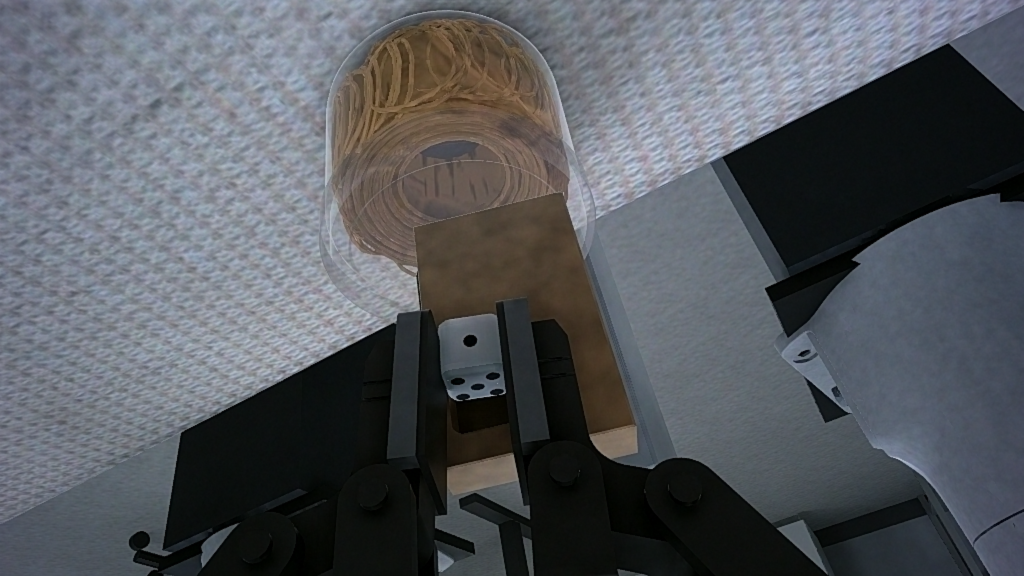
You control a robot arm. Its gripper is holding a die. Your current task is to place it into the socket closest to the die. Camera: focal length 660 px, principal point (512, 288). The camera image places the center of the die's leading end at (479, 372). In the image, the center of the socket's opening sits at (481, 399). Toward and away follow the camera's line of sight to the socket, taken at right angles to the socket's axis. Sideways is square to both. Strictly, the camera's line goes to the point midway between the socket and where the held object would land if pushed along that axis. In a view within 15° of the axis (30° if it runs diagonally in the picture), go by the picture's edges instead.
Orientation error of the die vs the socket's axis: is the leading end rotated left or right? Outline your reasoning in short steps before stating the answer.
Leading end at (479, 372)
10 mm back along its center line: (473, 352)
If it were straight, that would be at (470, 350)
The difference has a component of 2.4 px right
At about 4.39 px/mm, that's 2.4 / 4.39 = 0.5 mm
Its rear end leans asin(0.5 / 10) = 3° that way, so its leading end points left
Final answer: left
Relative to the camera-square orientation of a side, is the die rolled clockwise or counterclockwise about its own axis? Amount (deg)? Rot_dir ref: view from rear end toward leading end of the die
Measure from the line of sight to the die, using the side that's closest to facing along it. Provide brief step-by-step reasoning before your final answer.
Across its leading end, its midline runs from (449, 377) to (508, 368)
Square to the camera, that would run from (450, 381) to (507, 364)
So it's rolled about 9° clockwise
Final answer: clockwise, 9°
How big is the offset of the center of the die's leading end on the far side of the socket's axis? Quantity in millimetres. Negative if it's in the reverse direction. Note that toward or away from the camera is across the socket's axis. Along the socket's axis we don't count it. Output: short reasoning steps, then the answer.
Leading end at (479, 372), socket at (481, 399)
Gap along the axis ≈ 6.8 mm
Pushed straight in, it lands at (484, 386)
Its miss has a component of 10.3 px farther from the camera
Scale that way ≈ 3.49 px/mm
Offset = 10.3 / 3.49 = 3.0 mm
Final answer: +3.0
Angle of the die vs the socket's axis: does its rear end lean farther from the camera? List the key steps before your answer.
Leading end at (479, 372)
10 mm back along its center line: (473, 352)
If it were straight, that would be at (470, 350)
The difference has a component of 2.8 px closer to the camera
At about 3.6 px/mm, that's 2.8 / 3.6 = 0.8 mm
Its rear end leans asin(0.8 / 10) = 5° that way, so its leading end points farther from the camera
Final answer: no
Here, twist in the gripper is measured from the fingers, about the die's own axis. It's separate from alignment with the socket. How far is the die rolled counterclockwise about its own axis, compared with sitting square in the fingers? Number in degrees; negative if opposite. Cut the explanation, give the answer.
+1
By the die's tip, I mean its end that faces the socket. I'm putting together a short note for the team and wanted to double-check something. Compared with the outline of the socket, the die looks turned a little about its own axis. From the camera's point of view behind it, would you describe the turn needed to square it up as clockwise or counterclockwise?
Counterclockwise
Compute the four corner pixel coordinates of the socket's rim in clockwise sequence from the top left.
(446, 379), (507, 364), (518, 420), (453, 436)
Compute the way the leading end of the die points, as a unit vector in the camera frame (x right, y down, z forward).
[0.09, 0.57, 0.82]
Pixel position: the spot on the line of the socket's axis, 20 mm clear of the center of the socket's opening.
(462, 356)
